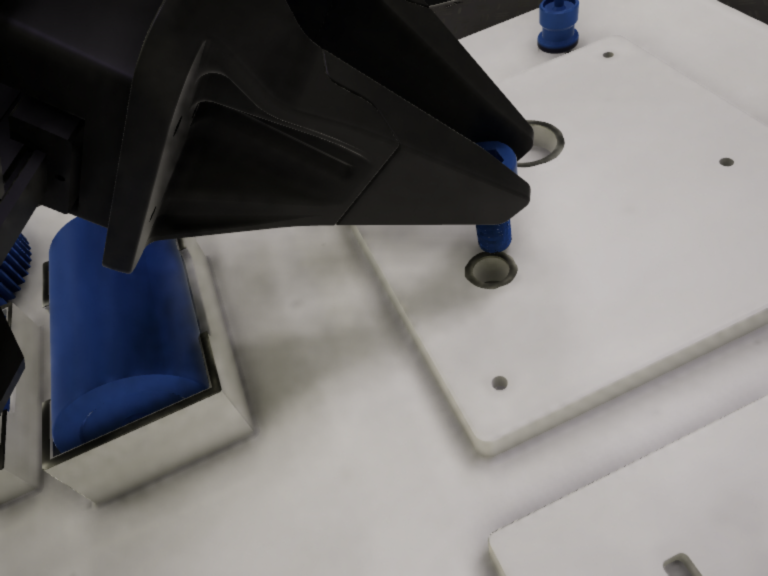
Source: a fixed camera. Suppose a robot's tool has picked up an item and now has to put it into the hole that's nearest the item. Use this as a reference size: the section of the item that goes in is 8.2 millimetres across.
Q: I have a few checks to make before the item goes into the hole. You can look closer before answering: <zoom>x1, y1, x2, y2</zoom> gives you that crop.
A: <zoom>430, 200, 550, 320</zoom>
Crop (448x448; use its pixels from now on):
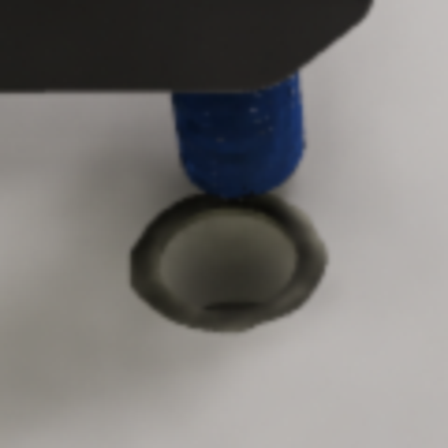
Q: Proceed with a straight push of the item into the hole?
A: No. Swing the item's back end 6.3° away from the camera, pivoting on its bottom. Shift the item 1.5 mm left and 7.3 mm towards the camera. Then push it straight in.
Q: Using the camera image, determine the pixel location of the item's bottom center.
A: (242, 151)
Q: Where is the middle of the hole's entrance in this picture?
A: (227, 258)
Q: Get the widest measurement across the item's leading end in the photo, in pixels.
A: 125
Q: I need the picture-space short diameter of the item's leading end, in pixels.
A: 98
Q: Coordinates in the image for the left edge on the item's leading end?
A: (179, 157)
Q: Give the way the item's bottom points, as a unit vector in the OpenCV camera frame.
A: [0.22, 0.54, 0.81]
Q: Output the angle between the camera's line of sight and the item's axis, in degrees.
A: 37.2
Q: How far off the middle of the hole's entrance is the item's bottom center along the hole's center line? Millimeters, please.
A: 2.3 mm
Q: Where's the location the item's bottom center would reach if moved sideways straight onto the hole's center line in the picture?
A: (225, 235)
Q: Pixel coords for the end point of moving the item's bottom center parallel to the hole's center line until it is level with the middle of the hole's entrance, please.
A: (243, 175)
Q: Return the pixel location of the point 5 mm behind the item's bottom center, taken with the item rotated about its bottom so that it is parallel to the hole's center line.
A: (238, 98)
